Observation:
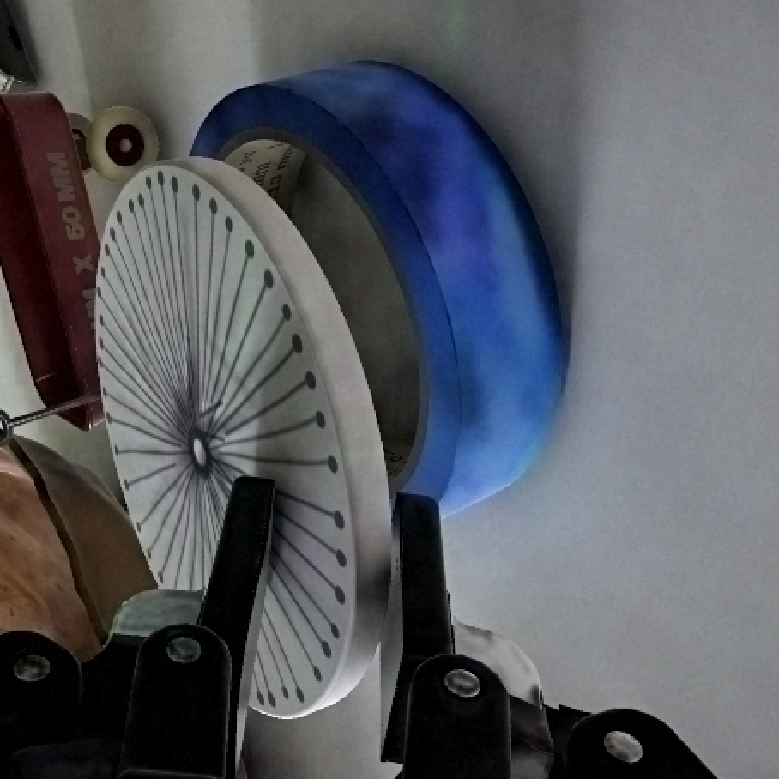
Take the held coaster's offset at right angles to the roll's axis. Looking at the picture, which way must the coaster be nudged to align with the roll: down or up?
Up

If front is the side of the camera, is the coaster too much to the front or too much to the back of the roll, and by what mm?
Too much to the front, 6.5 mm.

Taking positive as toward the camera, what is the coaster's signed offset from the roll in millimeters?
+6.5 mm

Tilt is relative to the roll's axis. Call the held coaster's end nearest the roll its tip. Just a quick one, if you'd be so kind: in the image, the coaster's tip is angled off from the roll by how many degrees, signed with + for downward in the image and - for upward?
+7°

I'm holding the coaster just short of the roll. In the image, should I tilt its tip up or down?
Up

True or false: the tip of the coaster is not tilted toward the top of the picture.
True
